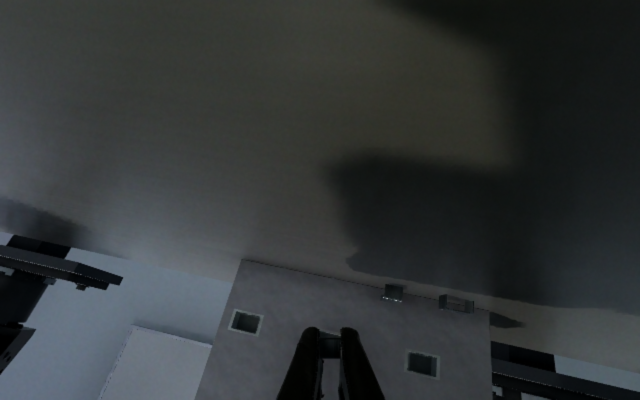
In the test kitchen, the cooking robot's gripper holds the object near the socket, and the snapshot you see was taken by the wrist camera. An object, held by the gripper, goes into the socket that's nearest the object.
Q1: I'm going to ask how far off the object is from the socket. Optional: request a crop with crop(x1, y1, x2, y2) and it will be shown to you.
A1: crop(280, 300, 380, 400)
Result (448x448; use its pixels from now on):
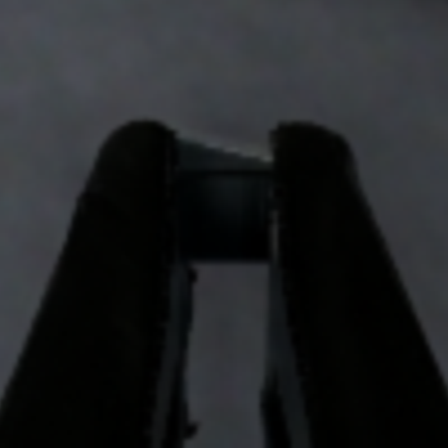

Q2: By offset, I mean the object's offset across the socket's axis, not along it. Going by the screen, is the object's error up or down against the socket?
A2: The error is down on the screen.

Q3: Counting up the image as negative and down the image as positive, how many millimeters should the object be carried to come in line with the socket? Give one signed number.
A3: -1.8 mm

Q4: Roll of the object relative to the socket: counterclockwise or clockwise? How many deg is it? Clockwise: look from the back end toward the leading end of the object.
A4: 12.0° counterclockwise

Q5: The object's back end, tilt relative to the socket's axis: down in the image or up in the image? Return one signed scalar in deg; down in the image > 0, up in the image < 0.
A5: +4.3

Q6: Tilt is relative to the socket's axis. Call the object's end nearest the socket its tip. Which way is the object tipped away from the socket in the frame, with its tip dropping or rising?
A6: rising

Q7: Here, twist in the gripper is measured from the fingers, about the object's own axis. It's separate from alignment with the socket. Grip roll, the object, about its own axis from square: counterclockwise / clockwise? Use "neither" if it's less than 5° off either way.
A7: neither

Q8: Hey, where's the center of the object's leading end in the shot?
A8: x=222, y=210

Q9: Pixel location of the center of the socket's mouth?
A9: x=226, y=189

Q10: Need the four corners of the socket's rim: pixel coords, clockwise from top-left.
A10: x=175, y=135, x=292, y=163, x=279, y=245, x=159, y=216

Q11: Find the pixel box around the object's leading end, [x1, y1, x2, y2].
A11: [155, 168, 290, 254]

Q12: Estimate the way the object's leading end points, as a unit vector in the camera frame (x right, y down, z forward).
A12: [0.02, 0.38, 0.93]

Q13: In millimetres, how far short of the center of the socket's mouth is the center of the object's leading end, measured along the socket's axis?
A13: Hard to tell when looking along the axis: about 17 to 32 mm. A look from the side would settle it.

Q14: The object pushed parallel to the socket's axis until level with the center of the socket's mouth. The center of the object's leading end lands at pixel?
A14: x=224, y=210

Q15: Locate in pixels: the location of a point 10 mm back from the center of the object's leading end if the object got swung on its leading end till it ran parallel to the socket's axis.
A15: x=220, y=210

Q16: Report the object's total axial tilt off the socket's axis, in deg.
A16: 4.4
